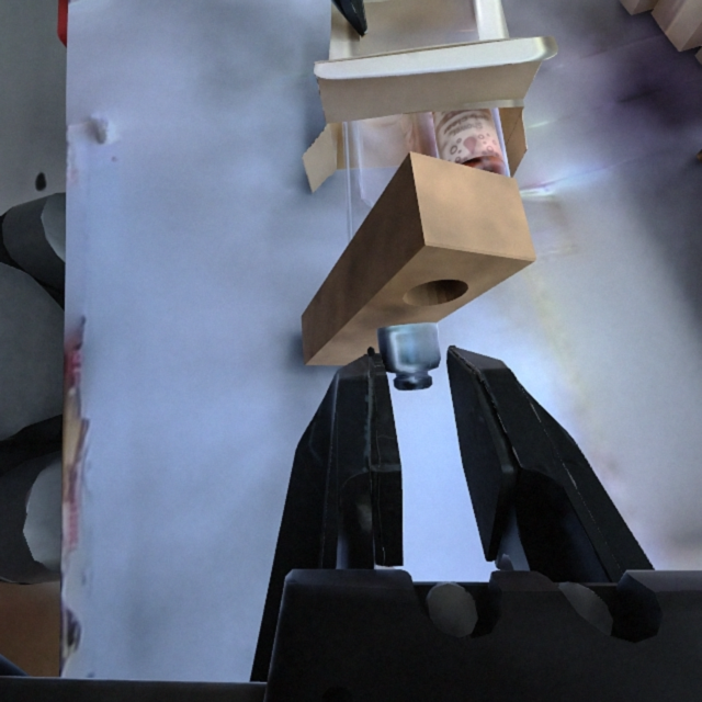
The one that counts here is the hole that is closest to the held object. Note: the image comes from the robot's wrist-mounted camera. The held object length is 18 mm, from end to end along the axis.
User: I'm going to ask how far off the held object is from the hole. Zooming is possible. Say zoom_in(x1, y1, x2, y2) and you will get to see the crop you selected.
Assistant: zoom_in(290, 190, 530, 430)
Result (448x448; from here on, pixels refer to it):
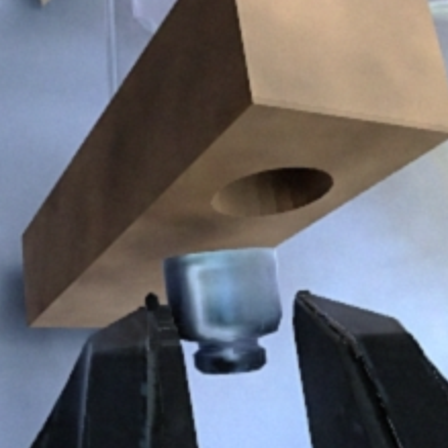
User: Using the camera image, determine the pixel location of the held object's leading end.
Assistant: [217, 254]
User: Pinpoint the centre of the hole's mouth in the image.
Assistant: [271, 194]
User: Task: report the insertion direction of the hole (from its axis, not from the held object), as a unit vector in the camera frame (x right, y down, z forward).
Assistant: [-0.09, -0.96, 0.27]
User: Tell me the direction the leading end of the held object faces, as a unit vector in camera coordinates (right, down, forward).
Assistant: [-0.10, -0.99, 0.02]
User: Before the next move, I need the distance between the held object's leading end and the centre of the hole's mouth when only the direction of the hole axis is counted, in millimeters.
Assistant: 7 mm
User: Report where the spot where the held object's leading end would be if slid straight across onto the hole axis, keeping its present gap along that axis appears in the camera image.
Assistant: [278, 237]
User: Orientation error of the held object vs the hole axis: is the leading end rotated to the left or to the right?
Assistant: Right
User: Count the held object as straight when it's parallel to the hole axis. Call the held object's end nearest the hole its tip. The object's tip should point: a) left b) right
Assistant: a
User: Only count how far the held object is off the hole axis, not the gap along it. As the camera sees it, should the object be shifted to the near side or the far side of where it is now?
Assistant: the near side
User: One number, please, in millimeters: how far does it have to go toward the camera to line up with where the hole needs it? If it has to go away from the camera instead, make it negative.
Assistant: +3 mm
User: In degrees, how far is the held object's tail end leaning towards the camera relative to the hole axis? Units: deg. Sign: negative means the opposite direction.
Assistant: -14
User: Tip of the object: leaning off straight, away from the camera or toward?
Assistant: Toward
